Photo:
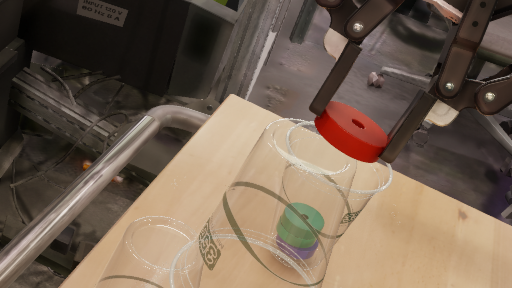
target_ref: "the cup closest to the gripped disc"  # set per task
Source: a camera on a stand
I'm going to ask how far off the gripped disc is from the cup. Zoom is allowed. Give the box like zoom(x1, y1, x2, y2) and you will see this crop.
zoom(250, 100, 430, 280)
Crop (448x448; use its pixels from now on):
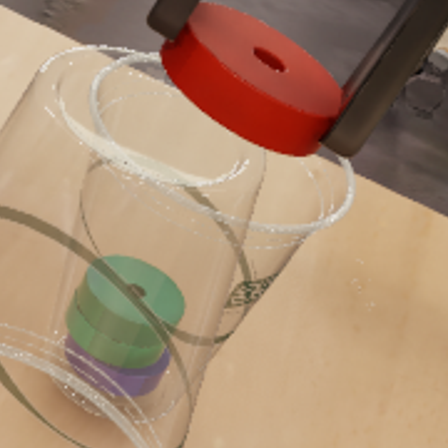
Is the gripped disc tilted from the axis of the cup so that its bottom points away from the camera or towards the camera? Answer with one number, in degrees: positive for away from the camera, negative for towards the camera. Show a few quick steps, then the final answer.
If it were straight, the gripped disc would be seen about 62° from end-on
It's seen about 70° from end-on
Its top leans 70 - 62 = 8° away from the camera, so its bottom points towards the camera
Answer: -8
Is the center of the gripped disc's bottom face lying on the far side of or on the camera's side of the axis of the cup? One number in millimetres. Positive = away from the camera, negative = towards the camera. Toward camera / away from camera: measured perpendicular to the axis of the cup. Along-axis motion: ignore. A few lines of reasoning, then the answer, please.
Bottom at (239, 98), cup at (148, 125)
Gap along the axis ≈ 19.7 mm
Pushed straight on, it lands at (202, 175)
Its miss has a component of 22.8 px towards the camera
Scale that way ≈ 2.47 px/mm
Offset = 22.8 / 2.47 = 9.2 mm
Answer: -9.2
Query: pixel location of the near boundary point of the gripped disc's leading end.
(227, 131)
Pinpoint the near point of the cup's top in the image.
(125, 172)
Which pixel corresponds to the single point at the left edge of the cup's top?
(58, 83)
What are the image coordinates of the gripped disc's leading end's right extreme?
(318, 148)
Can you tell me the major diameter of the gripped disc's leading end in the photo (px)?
188
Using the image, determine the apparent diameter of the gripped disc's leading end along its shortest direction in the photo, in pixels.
64
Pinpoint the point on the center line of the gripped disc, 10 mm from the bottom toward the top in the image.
(266, 58)
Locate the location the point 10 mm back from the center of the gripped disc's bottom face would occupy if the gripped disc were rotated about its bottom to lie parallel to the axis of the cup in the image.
(258, 57)
